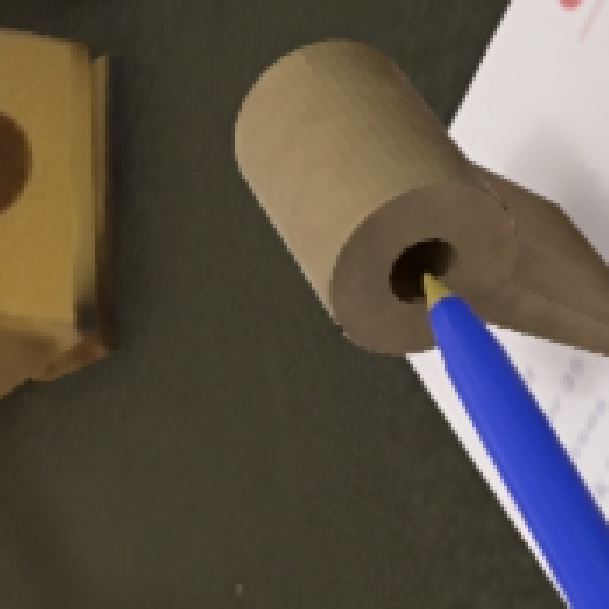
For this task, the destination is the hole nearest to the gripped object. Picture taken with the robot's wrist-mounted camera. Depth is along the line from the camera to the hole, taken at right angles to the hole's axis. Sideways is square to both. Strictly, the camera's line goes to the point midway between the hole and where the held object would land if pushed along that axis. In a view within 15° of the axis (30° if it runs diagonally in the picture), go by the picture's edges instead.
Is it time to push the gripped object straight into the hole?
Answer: Not yet. Tilt the gripped object's back end 3.2 degrees right and 5.3 degrees away from the camera, pivoting on its leading end. Then push it straight in.
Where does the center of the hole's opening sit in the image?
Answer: [424, 271]
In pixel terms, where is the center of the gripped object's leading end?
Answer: [426, 276]
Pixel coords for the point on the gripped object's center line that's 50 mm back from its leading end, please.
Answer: [543, 484]
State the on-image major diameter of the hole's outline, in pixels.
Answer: 77 px
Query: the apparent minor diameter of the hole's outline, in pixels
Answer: 58 px
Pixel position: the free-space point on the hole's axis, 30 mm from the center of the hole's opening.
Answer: [510, 395]
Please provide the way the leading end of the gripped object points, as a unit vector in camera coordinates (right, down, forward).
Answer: [-0.30, -0.63, 0.72]
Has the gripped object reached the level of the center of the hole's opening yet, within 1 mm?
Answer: Yes
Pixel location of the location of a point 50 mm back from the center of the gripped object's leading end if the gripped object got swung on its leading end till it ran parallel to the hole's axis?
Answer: [577, 493]
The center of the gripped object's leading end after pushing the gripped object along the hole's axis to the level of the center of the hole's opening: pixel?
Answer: [424, 273]
